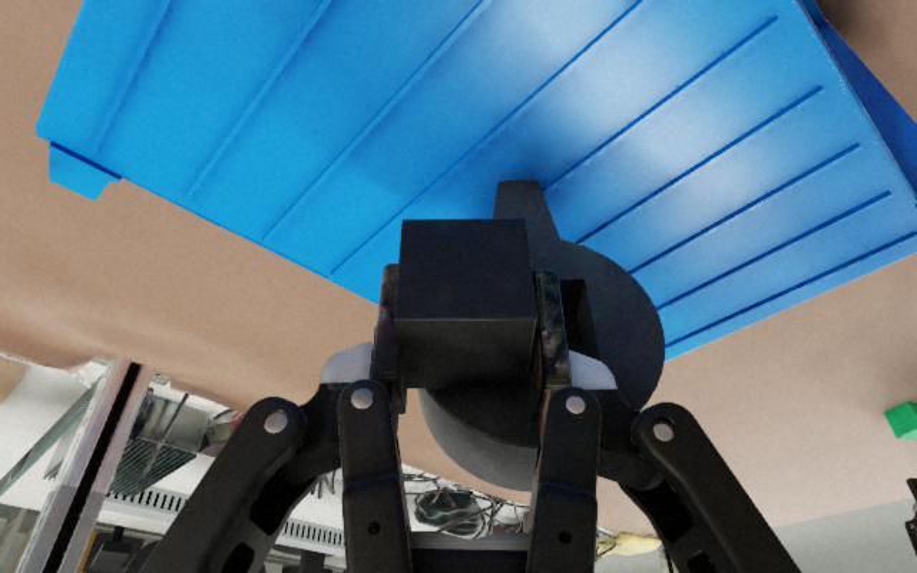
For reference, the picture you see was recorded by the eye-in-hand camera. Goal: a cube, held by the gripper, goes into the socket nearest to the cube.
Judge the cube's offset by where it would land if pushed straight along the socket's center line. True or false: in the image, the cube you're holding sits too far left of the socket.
True

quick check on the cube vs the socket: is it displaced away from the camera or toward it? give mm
toward the camera, 7.2 mm

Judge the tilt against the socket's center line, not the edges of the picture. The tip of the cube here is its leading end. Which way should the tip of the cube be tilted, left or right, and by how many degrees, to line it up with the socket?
Right, 2 degrees

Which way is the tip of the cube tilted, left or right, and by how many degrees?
Left, 2 degrees
